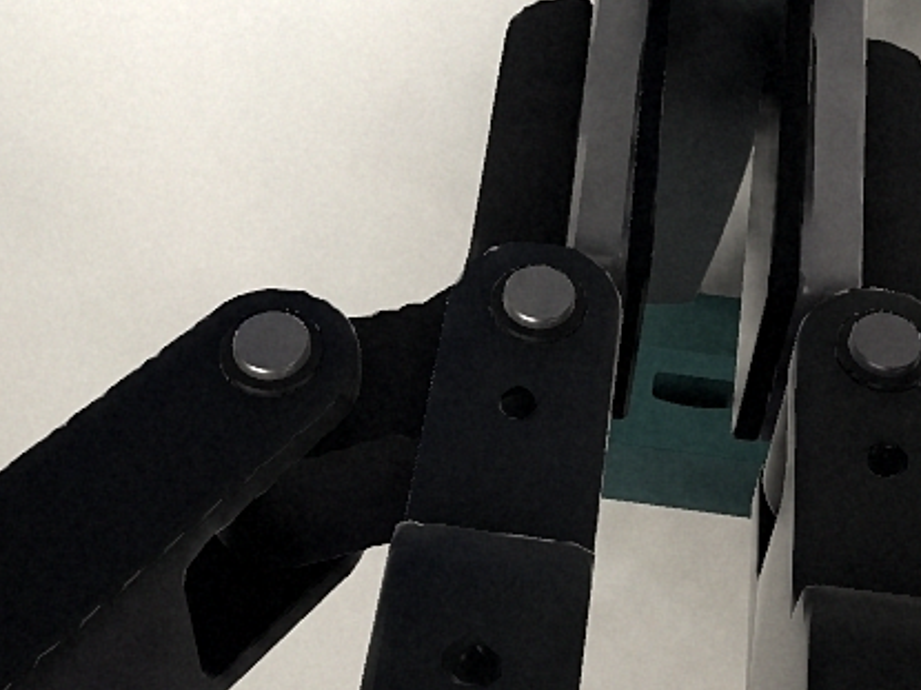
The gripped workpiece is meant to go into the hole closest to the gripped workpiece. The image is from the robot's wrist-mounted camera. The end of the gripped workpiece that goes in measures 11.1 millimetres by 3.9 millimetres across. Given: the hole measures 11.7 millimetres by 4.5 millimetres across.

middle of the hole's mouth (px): [693, 391]
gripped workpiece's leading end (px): [657, 294]
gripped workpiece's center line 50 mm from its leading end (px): [695, 141]
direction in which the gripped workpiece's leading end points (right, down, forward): [-0.04, 0.39, 0.92]
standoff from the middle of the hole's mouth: 20.0 mm
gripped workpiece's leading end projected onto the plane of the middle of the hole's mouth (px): [647, 340]

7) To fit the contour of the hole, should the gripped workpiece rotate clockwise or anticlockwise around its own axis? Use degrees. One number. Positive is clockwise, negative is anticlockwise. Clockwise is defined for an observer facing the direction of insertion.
7

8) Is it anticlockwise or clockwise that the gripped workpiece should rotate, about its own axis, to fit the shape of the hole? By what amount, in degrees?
clockwise, 7°

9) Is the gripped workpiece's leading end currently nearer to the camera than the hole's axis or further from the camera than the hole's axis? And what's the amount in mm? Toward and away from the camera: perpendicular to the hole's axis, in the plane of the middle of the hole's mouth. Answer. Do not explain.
further, 5.4 mm

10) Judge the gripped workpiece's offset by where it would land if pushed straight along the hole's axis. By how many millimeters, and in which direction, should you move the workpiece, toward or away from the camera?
5.4 mm toward the camera

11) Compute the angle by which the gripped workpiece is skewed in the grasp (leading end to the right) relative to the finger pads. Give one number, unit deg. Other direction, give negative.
0

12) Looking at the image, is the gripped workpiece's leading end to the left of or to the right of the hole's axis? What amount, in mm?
left, 8.3 mm
